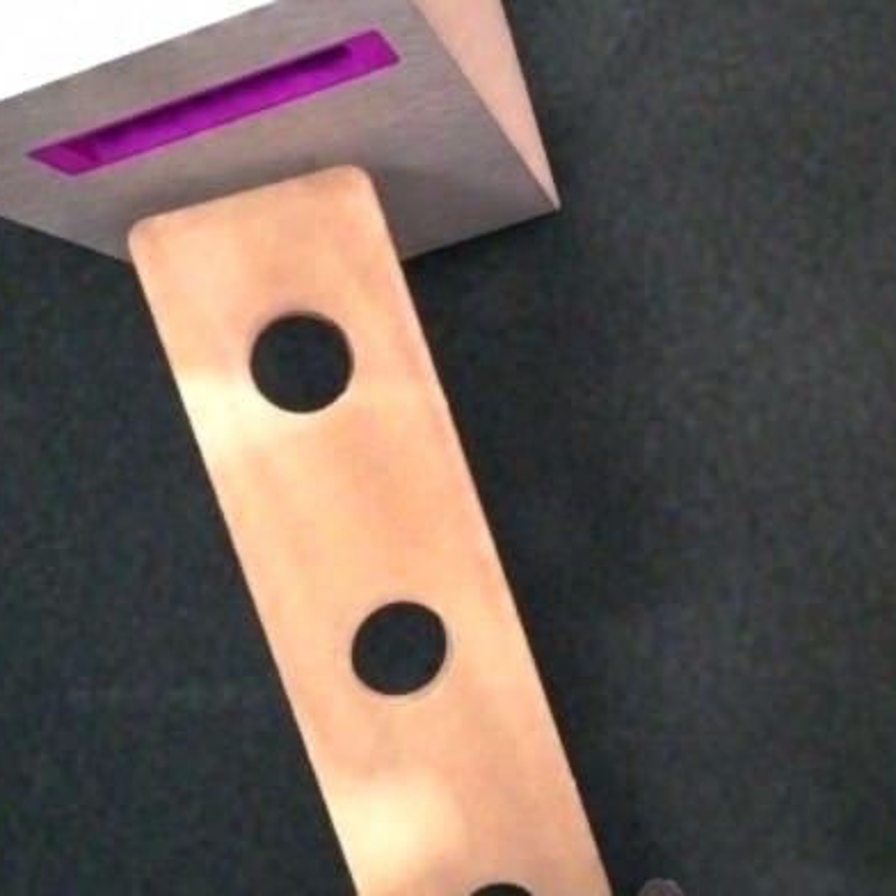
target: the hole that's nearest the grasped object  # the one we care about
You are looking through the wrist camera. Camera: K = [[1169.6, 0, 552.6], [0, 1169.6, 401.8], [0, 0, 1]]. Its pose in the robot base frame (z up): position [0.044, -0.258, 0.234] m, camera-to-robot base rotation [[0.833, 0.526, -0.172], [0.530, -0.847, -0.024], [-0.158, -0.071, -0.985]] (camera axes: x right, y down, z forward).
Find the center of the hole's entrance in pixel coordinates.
(215, 107)

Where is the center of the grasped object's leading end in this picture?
(244, 193)

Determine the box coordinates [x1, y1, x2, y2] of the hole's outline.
[59, 44, 368, 164]

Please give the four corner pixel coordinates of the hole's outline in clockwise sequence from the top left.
(59, 145), (344, 44), (368, 70), (98, 164)

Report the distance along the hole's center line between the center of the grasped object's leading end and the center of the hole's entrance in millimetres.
2.3 mm

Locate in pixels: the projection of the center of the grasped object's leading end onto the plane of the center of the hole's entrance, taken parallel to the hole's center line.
(240, 175)

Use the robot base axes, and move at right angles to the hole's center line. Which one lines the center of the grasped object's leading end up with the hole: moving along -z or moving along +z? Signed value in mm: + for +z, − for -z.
19.2

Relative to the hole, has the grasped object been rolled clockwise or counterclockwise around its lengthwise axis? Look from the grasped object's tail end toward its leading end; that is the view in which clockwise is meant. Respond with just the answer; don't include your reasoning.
clockwise

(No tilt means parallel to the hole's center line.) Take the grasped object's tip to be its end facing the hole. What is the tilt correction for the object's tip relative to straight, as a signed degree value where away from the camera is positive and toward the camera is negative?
+9°

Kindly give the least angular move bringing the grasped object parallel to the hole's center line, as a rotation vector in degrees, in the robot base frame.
[-7, -7, -1]

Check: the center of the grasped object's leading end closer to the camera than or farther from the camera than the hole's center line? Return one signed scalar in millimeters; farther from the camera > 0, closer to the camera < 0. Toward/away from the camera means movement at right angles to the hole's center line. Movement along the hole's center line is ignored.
20.1

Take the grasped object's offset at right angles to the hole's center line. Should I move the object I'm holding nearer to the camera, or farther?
I should move it nearer.

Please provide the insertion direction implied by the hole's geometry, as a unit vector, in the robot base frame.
[-0.75, 0.66, 0.00]

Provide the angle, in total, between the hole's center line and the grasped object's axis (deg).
10 degrees
